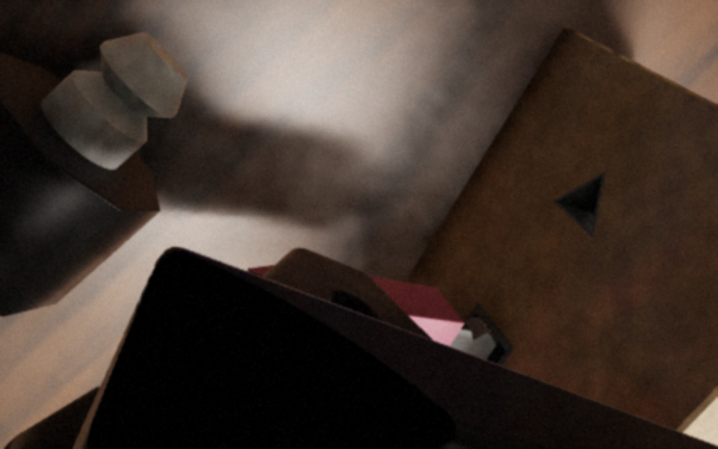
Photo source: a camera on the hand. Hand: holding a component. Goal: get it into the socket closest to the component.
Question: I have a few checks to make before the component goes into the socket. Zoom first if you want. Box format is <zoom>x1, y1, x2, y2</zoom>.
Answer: <zoom>380, 159, 670, 449</zoom>
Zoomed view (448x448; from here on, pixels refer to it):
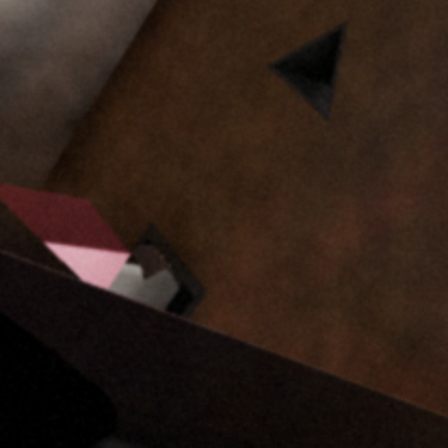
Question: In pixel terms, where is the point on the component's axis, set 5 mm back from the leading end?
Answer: [132, 291]
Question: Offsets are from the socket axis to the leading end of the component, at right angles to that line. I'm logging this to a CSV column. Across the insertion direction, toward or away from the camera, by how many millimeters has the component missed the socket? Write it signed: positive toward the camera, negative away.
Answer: 7.1
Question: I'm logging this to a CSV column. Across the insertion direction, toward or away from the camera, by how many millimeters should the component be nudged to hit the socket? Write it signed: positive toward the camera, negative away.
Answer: -7.1
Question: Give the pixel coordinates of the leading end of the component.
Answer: [158, 294]
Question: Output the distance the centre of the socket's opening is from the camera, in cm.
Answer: 14.3 cm
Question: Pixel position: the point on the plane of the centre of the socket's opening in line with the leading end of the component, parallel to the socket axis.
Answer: [169, 296]
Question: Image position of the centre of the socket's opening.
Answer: [130, 321]
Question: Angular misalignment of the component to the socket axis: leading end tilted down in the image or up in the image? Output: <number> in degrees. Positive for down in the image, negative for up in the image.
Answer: -1
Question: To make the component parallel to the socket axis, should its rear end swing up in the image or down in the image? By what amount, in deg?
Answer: up, 1°
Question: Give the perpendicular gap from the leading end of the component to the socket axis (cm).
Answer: 0.82 cm
